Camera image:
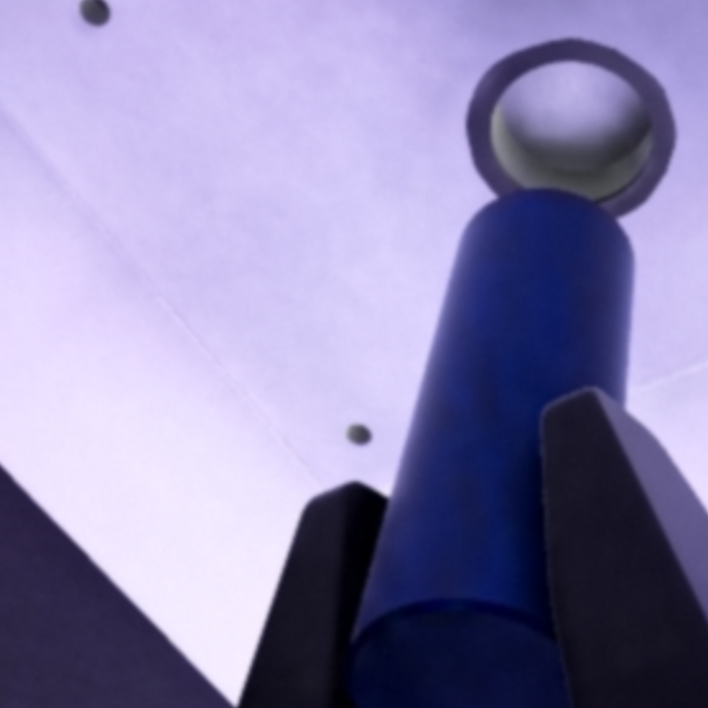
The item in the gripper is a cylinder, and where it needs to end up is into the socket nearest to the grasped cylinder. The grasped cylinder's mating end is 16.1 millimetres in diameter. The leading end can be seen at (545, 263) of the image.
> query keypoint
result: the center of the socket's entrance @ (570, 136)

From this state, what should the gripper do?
Shift the cylinder 0.7 mm further from the camera. Then guide it straight in.

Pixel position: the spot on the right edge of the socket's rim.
(652, 150)

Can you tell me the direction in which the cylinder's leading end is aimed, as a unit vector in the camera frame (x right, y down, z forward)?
[0.17, -0.56, 0.81]

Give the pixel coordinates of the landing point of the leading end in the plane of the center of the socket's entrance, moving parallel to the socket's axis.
(569, 130)

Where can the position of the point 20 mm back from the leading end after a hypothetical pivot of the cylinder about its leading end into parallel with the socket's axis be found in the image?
(520, 401)

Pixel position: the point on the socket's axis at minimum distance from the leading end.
(547, 269)

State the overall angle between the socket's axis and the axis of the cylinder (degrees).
1
